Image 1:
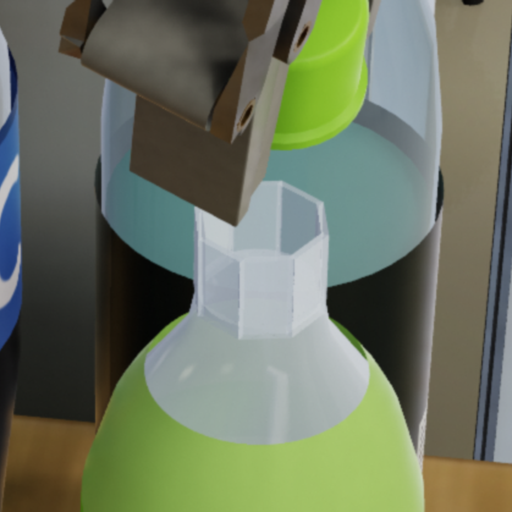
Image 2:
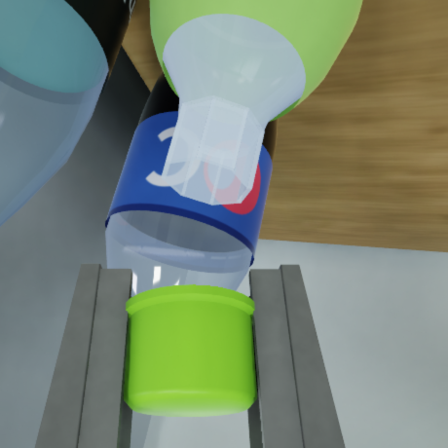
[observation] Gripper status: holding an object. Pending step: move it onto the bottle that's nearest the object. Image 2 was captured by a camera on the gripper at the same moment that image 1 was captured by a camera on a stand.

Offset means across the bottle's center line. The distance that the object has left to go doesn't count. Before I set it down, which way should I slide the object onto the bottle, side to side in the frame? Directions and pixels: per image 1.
Left
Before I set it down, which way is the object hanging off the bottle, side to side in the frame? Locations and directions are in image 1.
Right
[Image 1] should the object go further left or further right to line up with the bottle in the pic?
further left
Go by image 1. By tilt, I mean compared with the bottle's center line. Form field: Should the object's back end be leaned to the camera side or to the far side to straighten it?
The back end should be leaned 17° to the far side.
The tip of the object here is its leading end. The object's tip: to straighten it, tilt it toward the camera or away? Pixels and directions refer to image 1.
Toward, by 17°.
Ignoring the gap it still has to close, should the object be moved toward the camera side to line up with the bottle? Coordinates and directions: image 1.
No
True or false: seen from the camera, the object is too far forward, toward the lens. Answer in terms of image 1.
True
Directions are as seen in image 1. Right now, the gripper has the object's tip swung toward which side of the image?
Left
